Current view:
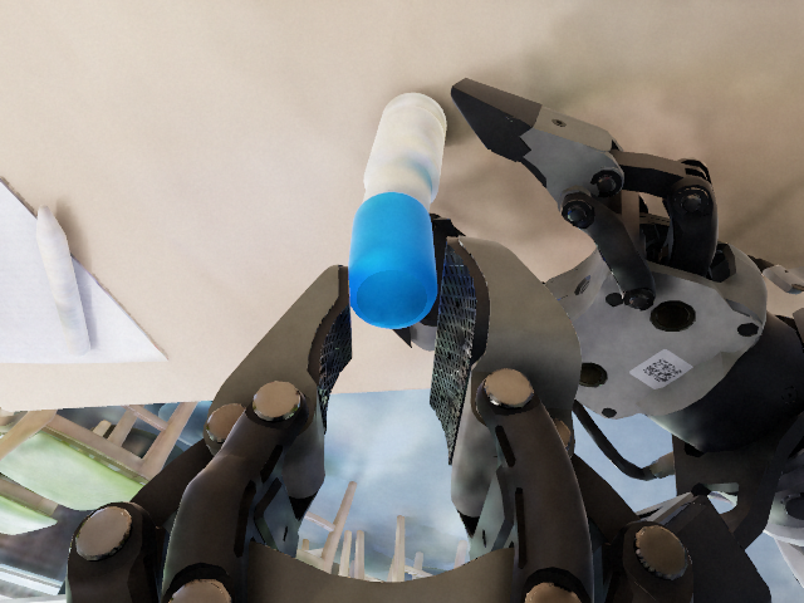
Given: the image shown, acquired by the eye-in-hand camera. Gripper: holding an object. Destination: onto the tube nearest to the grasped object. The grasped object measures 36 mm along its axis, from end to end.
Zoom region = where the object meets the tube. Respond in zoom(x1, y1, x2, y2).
zoom(300, 110, 510, 320)
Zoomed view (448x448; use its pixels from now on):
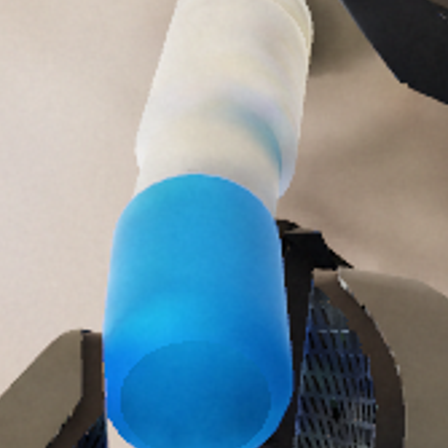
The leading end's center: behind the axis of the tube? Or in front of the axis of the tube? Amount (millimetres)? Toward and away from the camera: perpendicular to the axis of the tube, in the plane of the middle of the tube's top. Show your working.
Leading end at x=196, y=249, tube at x=201, y=223
Gap along the axis ≈ 6.0 mm
Pushed straight on, it lands at x=201, y=224
Its miss has a component of 1.0 px away from the viewer
Scale that way ≈ 5.3 px/mm
Offset = 1.0 / 5.3 = 0.2 mm
Answer: behind, 0.2 mm
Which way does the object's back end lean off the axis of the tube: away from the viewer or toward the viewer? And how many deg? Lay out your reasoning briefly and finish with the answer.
If it were straight, the object would be seen about 40° from end-on
It's seen about 30° from end-on
Its back end leans 40 - 30 = 10° toward the viewer, so its leading end points away from the viewer
Answer: toward, 10°
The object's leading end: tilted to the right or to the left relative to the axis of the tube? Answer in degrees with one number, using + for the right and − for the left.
-6
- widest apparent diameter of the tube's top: 146 px
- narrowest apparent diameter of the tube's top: 116 px
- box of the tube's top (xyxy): [129, 161, 273, 279]
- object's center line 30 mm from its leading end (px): x=195, y=372
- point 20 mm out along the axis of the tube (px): x=182, y=312
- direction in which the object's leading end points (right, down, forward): [-0.01, -0.63, 0.78]
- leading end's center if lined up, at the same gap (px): x=195, y=248
